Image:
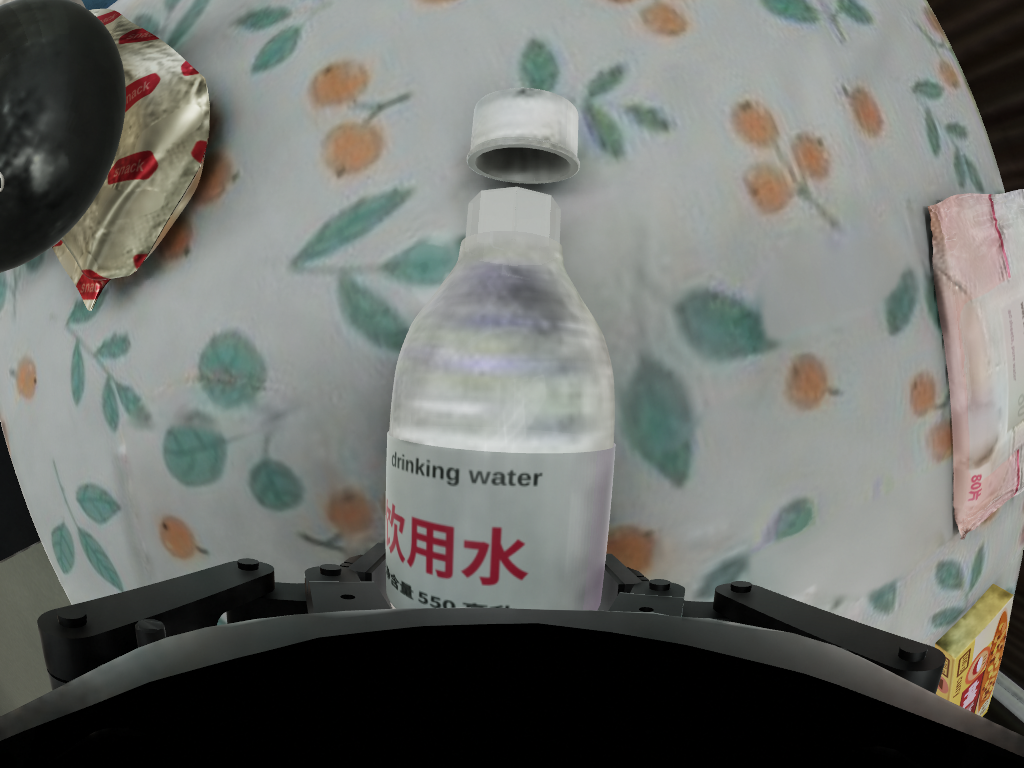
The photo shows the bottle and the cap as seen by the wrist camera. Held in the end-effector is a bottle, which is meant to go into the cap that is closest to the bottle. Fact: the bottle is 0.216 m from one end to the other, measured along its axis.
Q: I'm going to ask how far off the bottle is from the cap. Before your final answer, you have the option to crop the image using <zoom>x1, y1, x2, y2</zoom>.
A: <zoom>260, 110, 760, 610</zoom>
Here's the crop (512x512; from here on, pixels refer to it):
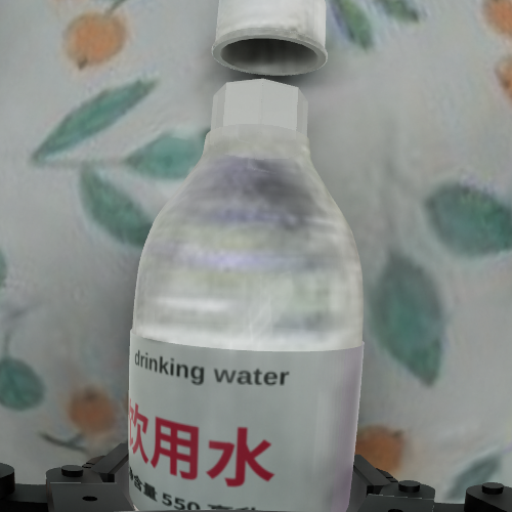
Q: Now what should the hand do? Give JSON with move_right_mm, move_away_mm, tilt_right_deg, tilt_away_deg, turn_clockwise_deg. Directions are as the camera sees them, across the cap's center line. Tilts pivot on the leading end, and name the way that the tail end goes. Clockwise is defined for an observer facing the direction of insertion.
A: {"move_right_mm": 1.6, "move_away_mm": -0.9, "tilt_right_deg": 0, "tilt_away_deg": 6, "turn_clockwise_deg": 0}
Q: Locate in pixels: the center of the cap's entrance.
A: (269, 57)
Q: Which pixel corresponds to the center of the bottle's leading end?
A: (260, 97)
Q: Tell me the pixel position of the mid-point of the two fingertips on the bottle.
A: (238, 485)
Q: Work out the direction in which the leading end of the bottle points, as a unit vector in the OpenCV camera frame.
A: [0.05, -1.00, 0.01]
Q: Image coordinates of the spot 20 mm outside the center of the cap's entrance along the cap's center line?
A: (265, 126)
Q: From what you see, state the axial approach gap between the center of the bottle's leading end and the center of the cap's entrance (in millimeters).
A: 11.8
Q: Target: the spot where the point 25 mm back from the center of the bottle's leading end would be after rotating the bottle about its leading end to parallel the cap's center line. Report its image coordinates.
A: (255, 188)
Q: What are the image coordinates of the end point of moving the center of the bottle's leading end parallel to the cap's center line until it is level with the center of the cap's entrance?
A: (263, 57)
